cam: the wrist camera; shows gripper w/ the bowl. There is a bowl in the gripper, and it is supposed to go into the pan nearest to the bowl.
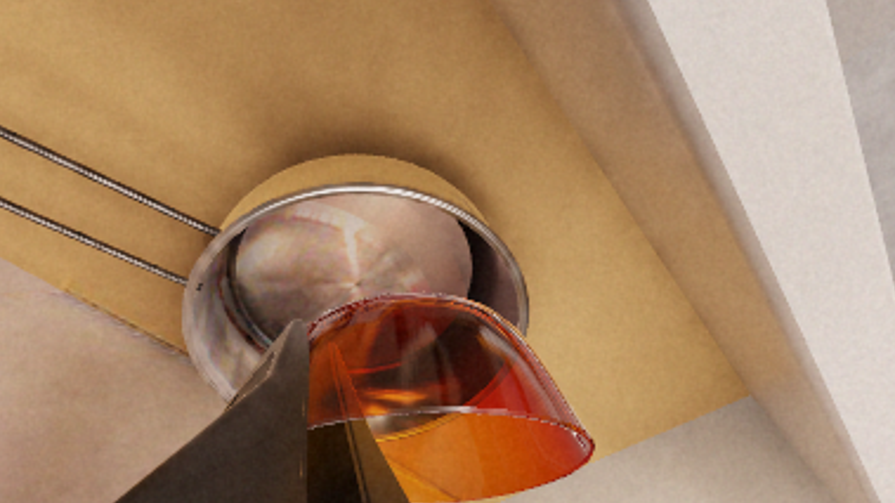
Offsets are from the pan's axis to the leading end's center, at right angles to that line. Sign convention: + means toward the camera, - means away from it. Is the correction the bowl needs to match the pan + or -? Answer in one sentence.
The correction is -.

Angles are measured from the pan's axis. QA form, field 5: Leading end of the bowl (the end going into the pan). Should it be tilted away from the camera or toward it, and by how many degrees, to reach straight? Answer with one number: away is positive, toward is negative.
16°

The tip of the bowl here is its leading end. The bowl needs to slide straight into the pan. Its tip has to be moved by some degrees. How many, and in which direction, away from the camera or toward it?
16 degrees, away from the camera.

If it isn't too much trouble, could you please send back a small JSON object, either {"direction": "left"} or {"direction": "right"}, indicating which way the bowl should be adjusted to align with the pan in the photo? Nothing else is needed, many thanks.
{"direction": "left"}
